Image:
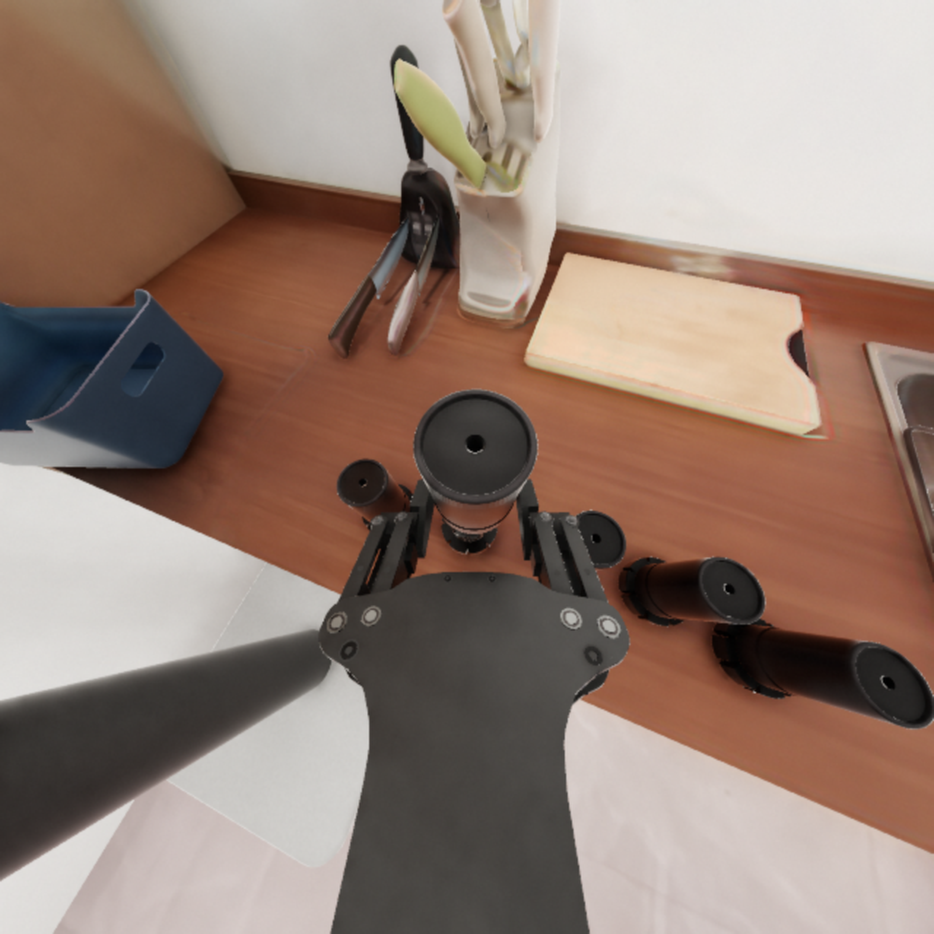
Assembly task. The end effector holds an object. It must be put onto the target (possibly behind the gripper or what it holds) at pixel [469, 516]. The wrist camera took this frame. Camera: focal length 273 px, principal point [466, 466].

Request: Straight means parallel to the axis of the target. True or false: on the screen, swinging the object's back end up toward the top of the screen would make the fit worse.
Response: False

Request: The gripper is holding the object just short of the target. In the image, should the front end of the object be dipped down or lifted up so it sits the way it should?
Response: down

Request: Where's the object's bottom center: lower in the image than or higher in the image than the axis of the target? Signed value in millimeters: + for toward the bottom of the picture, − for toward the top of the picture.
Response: 10.7

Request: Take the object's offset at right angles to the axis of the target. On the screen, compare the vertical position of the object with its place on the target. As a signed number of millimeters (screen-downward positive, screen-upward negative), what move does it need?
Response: -10.7 mm

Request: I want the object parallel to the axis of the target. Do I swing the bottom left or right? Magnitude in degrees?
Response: 0.0°

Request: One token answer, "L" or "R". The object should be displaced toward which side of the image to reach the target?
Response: L

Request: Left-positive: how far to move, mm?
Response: 3.3 mm

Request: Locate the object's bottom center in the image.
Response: [473, 495]

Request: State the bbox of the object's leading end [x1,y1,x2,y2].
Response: [436, 460, 511, 534]

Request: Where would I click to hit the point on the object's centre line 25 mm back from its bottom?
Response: [474, 484]

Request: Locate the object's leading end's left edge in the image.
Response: [436, 496]

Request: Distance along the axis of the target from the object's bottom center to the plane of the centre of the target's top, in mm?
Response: Can't tell exactly from nearly end-on: about 79 to 105 mm. A side view would help.

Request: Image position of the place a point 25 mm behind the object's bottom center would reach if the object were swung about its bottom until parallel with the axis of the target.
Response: [474, 479]

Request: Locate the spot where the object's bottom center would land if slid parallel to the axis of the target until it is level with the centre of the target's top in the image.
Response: [473, 528]
